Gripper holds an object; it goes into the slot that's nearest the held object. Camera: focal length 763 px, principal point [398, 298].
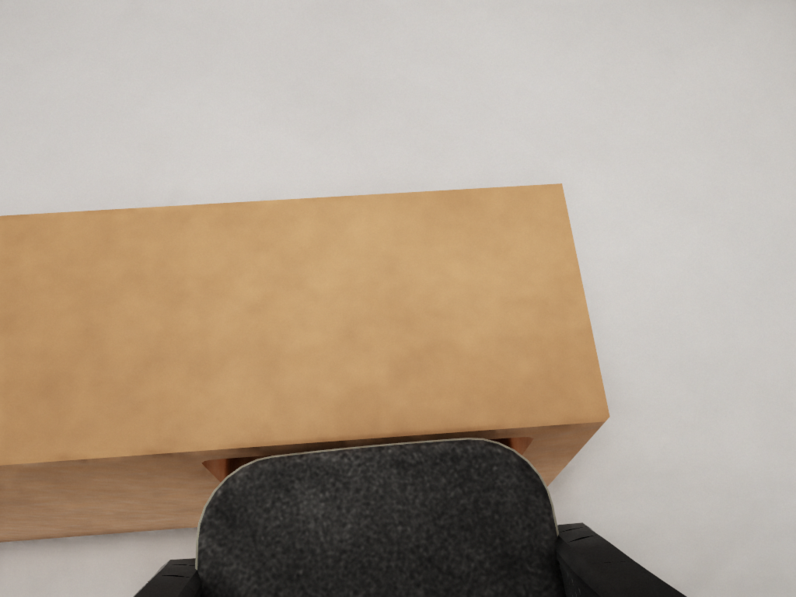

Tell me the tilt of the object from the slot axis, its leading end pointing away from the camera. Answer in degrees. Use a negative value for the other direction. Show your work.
Leading end at [371, 461]
10 mm back along its center line: [376, 525]
If it were straight, that would be at [375, 526]
The difference has a component of 0.7 px closer to the camera
At about 1.1 px/mm, that's 0.7 / 1.1 = 0.6 mm
Its back end leans asin(0.6 / 10) = 3° that way, so its leading end points farther from the camera
=> 3
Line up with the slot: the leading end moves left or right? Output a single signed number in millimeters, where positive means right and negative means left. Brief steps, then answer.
Leading end at [371, 461], slot at [370, 464]
Gap along the axis ≈ 1.9 mm
Pushed straight in, it lands at [370, 450]
Its miss has a component of 1.1 px right
Scale that way ≈ 6.09 px/mm
Offset = 1.1 / 6.09 = 0.2 mm
=> -0.2
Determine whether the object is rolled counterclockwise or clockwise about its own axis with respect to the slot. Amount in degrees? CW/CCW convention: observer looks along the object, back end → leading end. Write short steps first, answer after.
Across its leading end, its midline runs from [248, 473] to [492, 450]
Matched to the slot, that would run from [248, 473] to [492, 450]
So it's rolled about 0°
=> 0 deg
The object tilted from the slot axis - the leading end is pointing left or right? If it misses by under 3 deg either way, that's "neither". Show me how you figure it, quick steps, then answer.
Leading end at [371, 461]
10 mm back along its center line: [376, 525]
If it were straight, that would be at [375, 526]
The difference has a component of 1.5 px right
At about 6.59 px/mm, that's 1.5 / 6.59 = 0.2 mm
Its back end leans asin(0.2 / 10) = 1° that way, so its leading end points left
=> neither
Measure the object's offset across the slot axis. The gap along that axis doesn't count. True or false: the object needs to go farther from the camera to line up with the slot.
True
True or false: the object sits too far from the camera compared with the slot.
False
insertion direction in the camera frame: [-0.08, -0.90, 0.43]
